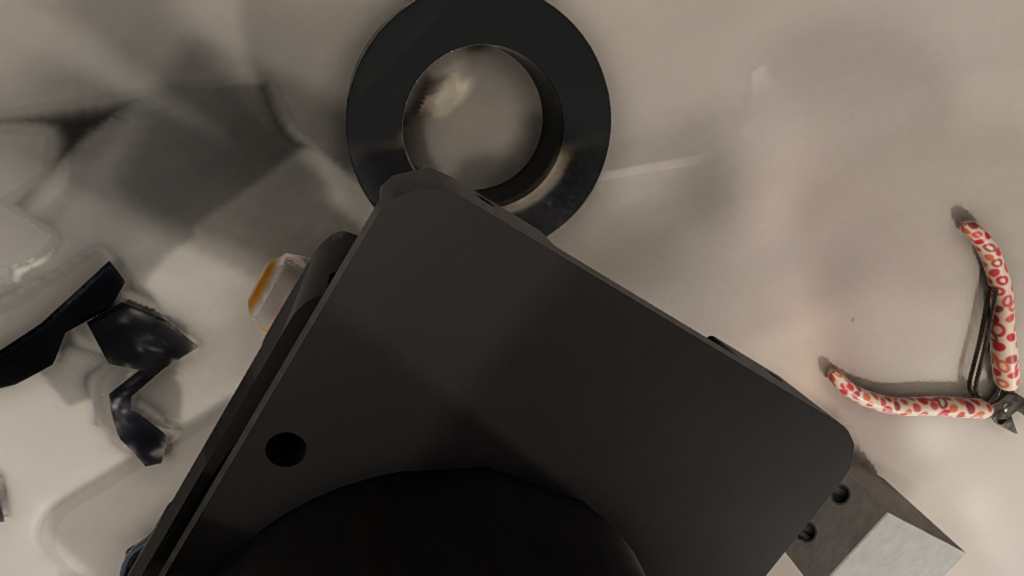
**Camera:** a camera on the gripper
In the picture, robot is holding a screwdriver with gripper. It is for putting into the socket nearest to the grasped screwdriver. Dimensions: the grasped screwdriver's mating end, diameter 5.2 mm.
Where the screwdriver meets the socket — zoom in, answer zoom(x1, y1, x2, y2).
zoom(740, 476, 840, 576)
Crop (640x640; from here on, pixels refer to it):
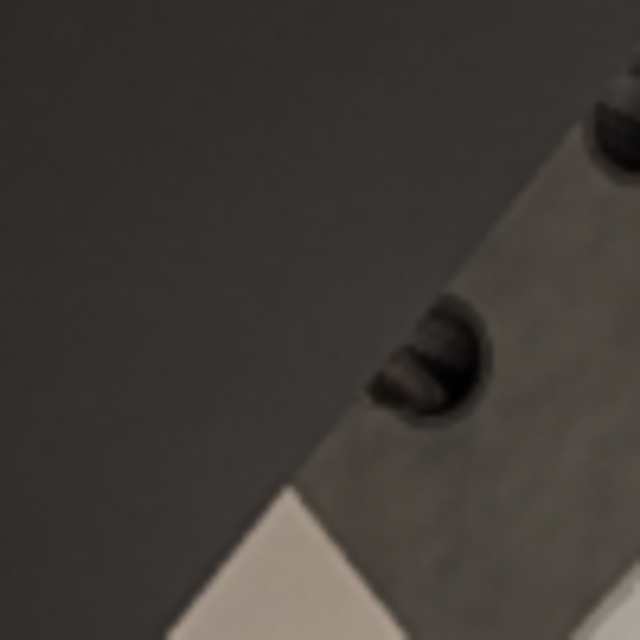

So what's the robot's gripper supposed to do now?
Move the screwdriver 2 mm toward the top of the picture and 3 mm away from the viewer. Then slide it straight in.
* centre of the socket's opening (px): (432, 360)
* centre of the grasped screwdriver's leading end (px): (433, 397)
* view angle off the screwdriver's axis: 38°
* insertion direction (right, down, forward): [0.81, 0.44, 0.38]
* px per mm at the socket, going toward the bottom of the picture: 18.2
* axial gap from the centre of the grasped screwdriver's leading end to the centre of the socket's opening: 3 mm
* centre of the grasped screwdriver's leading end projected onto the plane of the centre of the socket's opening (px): (468, 413)
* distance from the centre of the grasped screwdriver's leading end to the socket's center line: 4 mm
